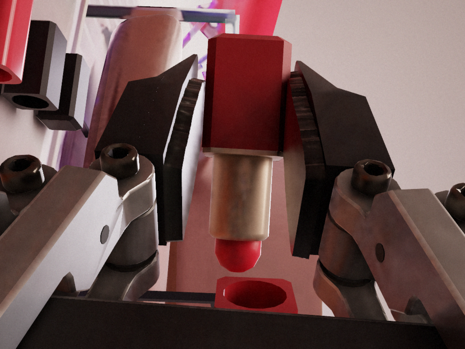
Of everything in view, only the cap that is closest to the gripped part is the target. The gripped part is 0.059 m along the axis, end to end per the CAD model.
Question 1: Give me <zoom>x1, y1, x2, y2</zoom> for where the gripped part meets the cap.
<zoom>90, 79, 360, 349</zoom>
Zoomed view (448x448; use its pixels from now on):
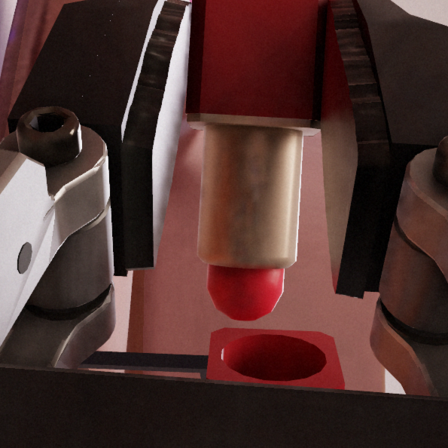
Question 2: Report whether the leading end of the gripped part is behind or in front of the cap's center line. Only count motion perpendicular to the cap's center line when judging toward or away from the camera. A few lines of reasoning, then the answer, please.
Leading end at [243, 318], cap at [273, 356]
Gap along the axis ≈ 6.4 mm
Pushed straight in, it lands at [241, 357]
Its miss has a component of 2.6 px toward the viewer
Scale that way ≈ 2.8 px/mm
Offset = 2.6 / 2.8 = 0.9 mm
Final answer: In front
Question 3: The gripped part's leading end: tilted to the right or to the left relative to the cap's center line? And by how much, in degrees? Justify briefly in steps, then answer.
Leading end at [243, 318]
30 mm back along its center line: [254, 126]
If it were straight, that would be at [251, 128]
The difference has a component of 2.0 px to the right
At about 6.56 px/mm, that's 2.0 / 6.56 = 0.3 mm
Its tail end leans asin(0.3 / 30) = 1° that way, so its leading end points to the left
Final answer: 1° left
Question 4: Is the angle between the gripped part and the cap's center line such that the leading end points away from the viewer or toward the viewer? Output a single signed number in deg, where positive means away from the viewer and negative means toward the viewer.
-14
